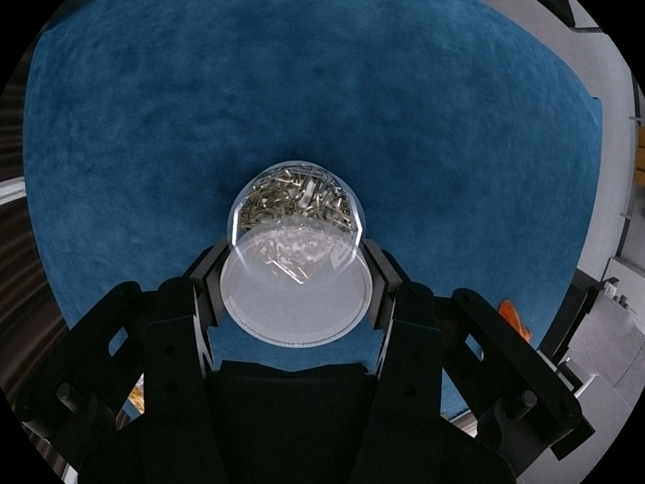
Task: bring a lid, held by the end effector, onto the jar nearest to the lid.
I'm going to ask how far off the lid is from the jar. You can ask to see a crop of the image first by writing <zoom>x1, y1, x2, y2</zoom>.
<zoom>230, 110, 560, 440</zoom>
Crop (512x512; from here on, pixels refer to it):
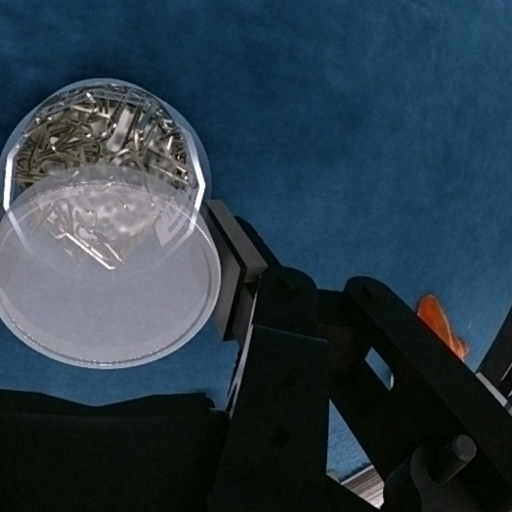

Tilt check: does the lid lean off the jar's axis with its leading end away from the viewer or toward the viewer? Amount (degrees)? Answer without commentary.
4° toward

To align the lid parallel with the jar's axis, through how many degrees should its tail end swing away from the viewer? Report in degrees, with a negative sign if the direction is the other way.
-4

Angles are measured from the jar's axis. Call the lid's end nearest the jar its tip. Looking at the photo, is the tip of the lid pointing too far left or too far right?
It's pointing too far right.

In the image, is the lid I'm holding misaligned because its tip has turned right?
Yes

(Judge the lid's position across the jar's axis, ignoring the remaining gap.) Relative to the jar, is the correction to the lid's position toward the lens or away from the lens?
Toward the lens

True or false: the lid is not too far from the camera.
False
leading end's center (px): (103, 271)
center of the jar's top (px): (104, 195)
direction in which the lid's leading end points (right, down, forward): [-0.06, -0.43, 0.90]
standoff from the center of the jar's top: 4.4 mm
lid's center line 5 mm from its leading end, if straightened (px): (103, 281)
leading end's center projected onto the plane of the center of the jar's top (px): (102, 262)
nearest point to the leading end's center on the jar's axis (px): (104, 201)
